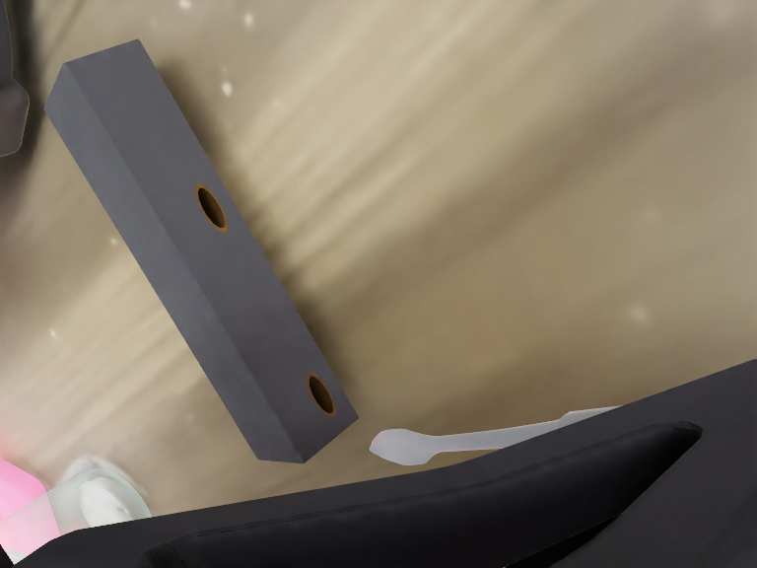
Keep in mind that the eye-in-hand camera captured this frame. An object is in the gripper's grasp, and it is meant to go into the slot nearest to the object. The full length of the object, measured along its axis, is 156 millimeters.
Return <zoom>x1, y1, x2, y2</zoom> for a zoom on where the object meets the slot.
<zoom>240, 328, 480, 568</zoom>
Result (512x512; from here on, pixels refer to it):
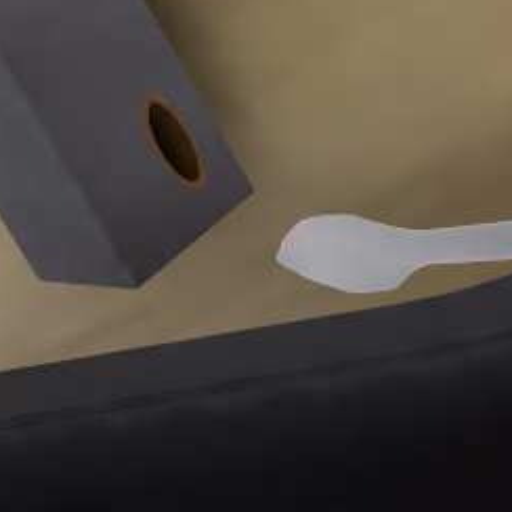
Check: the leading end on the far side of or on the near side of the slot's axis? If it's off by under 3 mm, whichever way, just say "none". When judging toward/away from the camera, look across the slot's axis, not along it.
none
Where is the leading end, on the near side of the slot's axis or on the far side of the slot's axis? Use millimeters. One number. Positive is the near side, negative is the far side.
2.2
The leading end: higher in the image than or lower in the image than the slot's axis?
Lower
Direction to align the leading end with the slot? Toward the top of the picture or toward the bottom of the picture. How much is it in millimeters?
Up, 11.0 mm
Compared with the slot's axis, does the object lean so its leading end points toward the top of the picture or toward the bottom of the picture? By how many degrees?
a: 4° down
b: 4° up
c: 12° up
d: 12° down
a
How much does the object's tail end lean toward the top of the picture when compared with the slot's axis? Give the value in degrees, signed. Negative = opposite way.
4
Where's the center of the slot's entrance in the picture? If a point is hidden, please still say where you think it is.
(173, 142)
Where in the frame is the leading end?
(278, 259)
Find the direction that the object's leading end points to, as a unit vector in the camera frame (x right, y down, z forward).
[-0.53, 0.24, 0.81]
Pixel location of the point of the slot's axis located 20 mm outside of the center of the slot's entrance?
(278, 133)
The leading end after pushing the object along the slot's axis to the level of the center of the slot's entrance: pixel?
(155, 254)
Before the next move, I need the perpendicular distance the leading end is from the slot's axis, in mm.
11.2 mm
